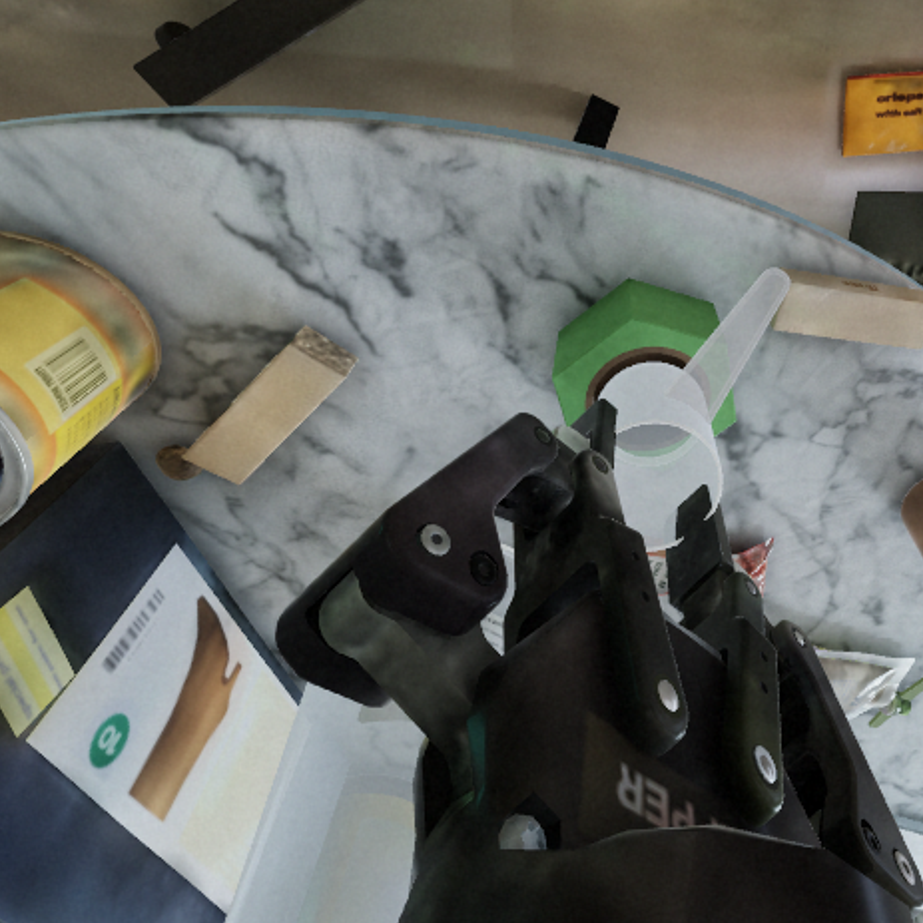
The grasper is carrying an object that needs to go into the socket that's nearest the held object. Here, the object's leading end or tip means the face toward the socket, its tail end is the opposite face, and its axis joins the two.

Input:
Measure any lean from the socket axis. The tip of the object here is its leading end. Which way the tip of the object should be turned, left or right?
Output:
It should be turned to the left.
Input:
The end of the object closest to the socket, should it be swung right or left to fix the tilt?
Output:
It should be swung left.
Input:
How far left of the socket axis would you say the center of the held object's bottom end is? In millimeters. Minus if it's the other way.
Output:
-0.5
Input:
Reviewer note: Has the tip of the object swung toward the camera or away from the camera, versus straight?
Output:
The tip has swung 11° away from the camera.
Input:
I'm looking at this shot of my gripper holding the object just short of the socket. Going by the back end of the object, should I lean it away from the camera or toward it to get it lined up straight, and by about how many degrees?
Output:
Away from the camera, 11°
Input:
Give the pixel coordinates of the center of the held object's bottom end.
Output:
(651, 412)
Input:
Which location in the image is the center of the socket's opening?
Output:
(648, 401)
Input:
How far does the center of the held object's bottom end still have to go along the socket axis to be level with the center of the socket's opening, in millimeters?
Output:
7.6 mm
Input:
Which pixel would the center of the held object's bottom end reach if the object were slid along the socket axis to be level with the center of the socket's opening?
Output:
(650, 400)
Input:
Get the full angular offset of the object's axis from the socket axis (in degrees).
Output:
12°
